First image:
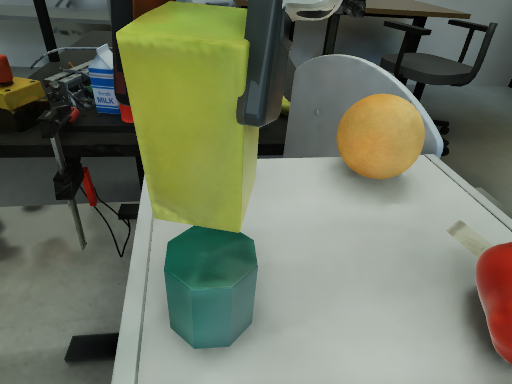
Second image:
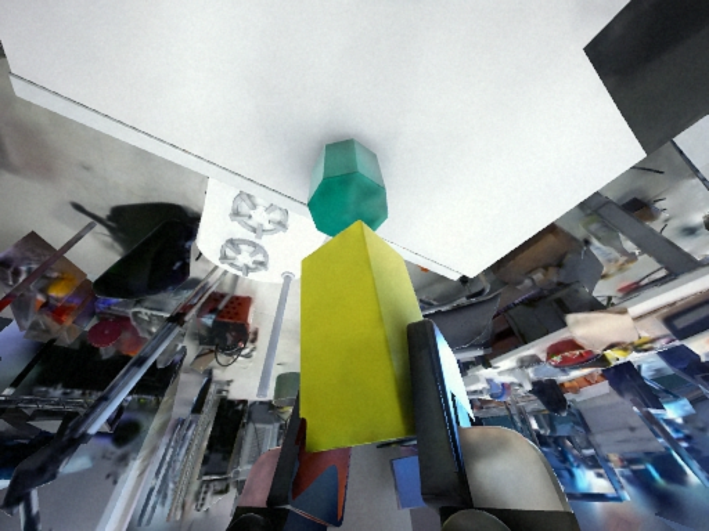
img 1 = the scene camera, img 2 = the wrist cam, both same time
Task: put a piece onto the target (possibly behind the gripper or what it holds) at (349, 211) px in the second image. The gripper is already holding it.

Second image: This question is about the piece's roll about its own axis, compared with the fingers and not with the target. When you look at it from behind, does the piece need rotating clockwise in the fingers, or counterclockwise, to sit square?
clockwise

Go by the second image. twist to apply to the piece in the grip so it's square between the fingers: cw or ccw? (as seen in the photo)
cw

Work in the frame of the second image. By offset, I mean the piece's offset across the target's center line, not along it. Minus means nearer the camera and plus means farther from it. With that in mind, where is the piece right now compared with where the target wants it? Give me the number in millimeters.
+2 mm

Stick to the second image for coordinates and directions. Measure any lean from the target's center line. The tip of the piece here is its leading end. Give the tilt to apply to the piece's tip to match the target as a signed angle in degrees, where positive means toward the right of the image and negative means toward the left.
+4°

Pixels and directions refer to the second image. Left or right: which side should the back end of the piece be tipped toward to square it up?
Left

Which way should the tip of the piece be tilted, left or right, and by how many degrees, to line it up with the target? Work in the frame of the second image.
Right, 4 degrees

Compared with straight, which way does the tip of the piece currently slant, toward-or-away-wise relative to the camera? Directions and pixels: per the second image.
Toward the camera

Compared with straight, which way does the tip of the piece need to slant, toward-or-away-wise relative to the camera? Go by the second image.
Away from the camera

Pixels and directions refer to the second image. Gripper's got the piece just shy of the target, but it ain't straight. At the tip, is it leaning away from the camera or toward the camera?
Toward
